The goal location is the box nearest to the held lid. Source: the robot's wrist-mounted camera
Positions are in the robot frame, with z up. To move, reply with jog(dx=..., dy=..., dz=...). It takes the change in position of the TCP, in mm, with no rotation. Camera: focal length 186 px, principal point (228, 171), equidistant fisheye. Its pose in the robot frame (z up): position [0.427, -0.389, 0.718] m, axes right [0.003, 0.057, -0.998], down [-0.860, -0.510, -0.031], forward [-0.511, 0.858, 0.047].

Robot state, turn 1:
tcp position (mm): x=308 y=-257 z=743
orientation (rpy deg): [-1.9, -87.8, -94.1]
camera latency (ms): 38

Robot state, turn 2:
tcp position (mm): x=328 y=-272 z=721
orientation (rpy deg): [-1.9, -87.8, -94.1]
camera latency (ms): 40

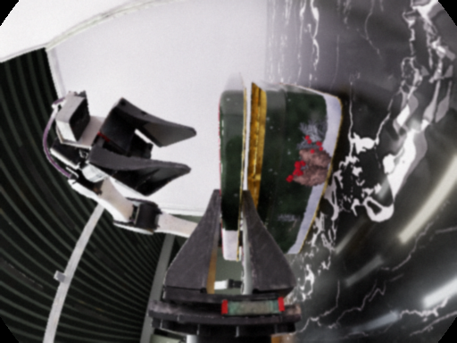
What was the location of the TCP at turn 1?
x=308 y=-257 z=743
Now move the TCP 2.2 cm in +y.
jog(dx=0, dy=22, dz=0)
